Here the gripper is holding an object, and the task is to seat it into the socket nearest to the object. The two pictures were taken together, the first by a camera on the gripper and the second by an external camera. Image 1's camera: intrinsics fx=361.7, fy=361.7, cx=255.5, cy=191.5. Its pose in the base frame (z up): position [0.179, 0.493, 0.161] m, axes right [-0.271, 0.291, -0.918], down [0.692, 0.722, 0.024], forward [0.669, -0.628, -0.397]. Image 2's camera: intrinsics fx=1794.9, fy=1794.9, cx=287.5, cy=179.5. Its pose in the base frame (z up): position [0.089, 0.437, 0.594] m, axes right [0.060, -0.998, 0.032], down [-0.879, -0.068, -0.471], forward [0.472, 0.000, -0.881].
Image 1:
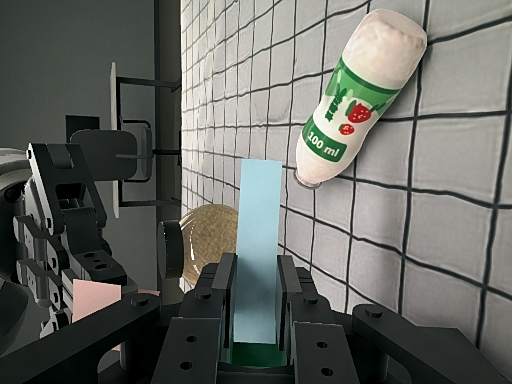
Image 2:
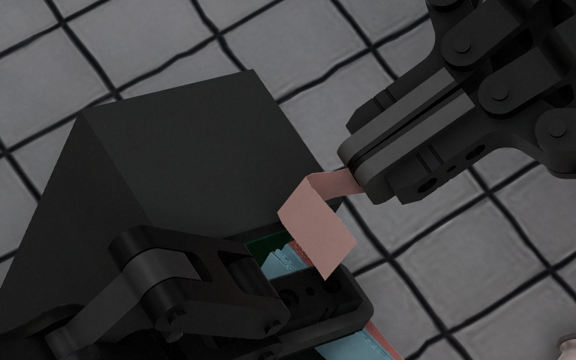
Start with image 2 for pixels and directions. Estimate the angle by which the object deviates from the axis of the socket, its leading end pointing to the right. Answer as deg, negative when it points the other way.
-8.8
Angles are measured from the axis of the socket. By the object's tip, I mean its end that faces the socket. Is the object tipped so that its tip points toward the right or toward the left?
Its tip points toward the left.
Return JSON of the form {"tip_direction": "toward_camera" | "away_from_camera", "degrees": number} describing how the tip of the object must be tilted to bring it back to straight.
{"tip_direction": "away_from_camera", "degrees": 6.8}
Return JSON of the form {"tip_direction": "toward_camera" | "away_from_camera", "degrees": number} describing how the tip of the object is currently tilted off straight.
{"tip_direction": "toward_camera", "degrees": 6.8}
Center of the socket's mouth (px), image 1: (259, 349)
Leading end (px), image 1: (253, 335)
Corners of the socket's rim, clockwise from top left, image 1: (231, 333), (286, 336), (291, 368), (227, 365)
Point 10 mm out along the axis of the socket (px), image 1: (260, 327)
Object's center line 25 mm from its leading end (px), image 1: (256, 277)
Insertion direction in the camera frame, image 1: [-0.06, 0.98, 0.19]
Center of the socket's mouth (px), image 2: (255, 259)
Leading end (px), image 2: (277, 258)
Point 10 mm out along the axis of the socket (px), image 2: (272, 285)
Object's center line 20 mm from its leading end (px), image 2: (320, 305)
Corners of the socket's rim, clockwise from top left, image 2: (241, 245), (297, 227), (268, 274), (213, 291)
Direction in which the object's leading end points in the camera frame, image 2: [-0.66, -0.70, 0.27]
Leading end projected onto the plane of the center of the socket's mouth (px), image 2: (272, 250)
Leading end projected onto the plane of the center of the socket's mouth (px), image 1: (253, 341)
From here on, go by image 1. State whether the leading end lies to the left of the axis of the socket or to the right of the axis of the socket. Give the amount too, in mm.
Left, 2.8 mm
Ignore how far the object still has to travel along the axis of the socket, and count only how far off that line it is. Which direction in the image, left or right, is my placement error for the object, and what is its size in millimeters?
Left, 2.8 mm
